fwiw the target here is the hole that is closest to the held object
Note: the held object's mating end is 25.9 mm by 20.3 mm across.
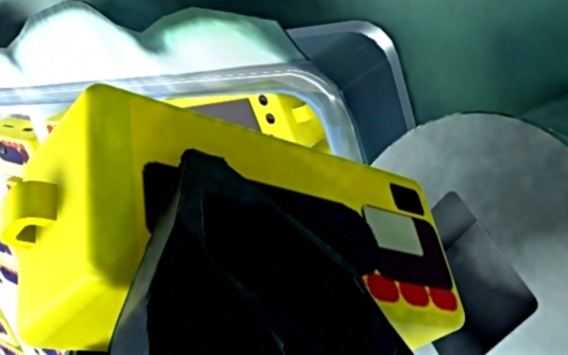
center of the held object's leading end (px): x=401, y=273
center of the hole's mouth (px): x=453, y=280
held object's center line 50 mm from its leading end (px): x=133, y=224
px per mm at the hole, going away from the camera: 4.8
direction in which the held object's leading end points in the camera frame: [0.77, 0.25, 0.59]
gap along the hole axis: 14.8 mm
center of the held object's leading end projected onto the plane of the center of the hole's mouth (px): x=452, y=280

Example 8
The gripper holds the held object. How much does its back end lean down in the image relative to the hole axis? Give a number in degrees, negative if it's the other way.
-2

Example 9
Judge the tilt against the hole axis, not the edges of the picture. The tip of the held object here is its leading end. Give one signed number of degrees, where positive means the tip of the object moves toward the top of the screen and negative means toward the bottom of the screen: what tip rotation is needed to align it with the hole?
2

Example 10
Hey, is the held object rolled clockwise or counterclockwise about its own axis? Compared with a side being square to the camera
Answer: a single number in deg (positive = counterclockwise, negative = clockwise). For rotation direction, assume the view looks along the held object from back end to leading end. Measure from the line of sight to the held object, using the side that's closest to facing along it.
31

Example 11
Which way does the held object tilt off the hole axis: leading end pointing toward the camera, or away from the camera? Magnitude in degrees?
toward, 3°

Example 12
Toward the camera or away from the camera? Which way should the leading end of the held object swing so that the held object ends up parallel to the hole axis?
away

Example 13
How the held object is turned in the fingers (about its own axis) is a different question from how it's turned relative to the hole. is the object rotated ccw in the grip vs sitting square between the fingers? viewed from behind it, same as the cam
no

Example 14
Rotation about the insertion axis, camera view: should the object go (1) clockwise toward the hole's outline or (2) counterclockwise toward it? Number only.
2

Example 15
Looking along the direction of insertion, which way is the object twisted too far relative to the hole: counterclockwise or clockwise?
clockwise
